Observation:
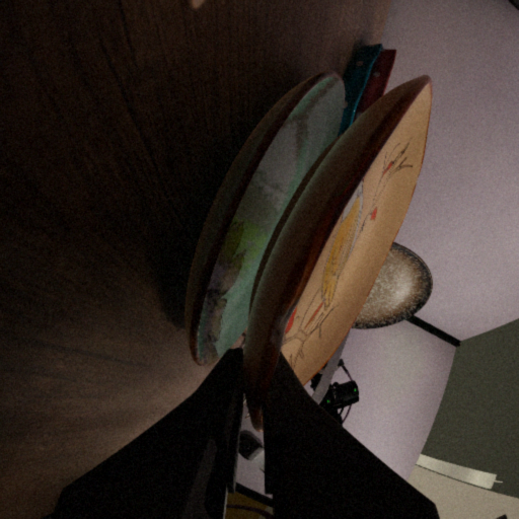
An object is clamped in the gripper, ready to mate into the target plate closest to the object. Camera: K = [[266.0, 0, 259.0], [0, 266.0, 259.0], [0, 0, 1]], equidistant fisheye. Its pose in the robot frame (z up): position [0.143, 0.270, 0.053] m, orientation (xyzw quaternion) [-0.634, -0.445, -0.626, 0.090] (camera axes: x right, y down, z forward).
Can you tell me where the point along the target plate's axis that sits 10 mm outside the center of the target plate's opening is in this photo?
[298, 234]
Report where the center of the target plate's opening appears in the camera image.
[284, 227]
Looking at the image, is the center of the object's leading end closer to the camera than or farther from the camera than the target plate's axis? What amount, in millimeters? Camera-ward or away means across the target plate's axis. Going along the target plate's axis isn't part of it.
Unclear from this view: somewhere between 29.0 mm closer and 12.0 mm closer. A closer look or another angle would help.
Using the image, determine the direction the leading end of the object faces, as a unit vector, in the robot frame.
[0.16, 0.22, -0.96]
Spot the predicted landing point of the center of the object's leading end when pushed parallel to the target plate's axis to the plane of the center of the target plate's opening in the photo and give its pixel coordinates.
[279, 222]
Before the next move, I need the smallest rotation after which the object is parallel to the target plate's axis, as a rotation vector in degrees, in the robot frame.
[-13, 10, 0]
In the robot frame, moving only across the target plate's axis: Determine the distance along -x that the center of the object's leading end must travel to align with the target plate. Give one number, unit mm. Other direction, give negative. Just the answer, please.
-15.1
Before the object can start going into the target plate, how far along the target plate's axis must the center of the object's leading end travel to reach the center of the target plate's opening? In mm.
31.4 mm
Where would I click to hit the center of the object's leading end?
[328, 246]
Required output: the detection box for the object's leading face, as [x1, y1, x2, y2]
[247, 124, 377, 351]
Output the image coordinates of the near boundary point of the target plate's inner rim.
[235, 206]
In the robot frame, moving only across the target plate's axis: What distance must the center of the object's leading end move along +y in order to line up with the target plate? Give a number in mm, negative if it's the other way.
17.1
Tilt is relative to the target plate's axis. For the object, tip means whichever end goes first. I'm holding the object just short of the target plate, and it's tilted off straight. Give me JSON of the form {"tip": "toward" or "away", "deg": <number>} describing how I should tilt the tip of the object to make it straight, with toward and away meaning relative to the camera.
{"tip": "toward", "deg": 16}
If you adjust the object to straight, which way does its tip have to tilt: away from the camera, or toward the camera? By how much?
Toward the camera, 16 degrees
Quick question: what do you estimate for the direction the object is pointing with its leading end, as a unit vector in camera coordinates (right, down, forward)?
[-0.77, -0.45, 0.46]
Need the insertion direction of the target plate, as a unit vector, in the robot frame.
[0.00, 0.00, -1.00]
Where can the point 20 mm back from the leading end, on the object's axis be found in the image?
[360, 262]
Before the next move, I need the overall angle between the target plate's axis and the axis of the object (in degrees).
16
